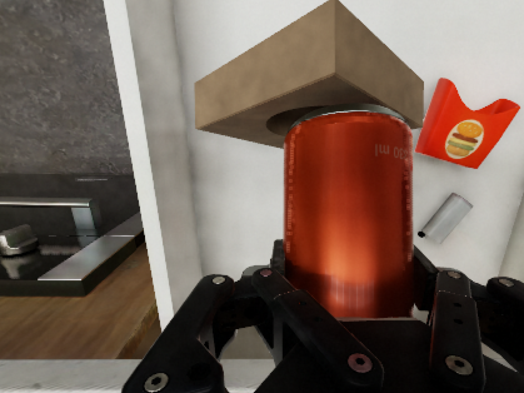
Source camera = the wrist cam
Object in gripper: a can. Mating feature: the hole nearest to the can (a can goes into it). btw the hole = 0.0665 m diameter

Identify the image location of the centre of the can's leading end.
[345, 124]

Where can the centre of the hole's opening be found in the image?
[318, 125]

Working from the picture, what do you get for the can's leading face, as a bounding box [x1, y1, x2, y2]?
[294, 100, 400, 141]

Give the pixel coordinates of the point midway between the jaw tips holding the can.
[338, 250]

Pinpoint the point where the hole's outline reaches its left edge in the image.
[266, 128]

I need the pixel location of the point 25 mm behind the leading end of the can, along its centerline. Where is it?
[345, 171]

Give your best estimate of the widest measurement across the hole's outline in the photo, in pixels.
109

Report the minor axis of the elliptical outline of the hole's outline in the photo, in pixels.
33

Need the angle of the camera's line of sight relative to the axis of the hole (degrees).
73

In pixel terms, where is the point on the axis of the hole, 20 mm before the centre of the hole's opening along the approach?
[319, 157]

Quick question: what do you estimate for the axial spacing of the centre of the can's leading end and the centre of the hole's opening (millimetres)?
8

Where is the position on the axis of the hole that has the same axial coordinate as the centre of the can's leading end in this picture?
[319, 138]

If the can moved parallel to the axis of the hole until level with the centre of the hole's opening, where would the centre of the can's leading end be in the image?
[345, 109]

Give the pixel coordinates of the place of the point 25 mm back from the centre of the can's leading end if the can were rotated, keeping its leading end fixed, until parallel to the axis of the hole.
[345, 172]

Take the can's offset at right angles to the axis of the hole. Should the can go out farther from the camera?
Yes

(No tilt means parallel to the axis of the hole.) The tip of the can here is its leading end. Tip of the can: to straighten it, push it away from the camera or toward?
Toward

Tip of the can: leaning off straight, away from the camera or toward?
Away

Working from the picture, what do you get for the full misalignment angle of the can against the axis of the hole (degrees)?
4
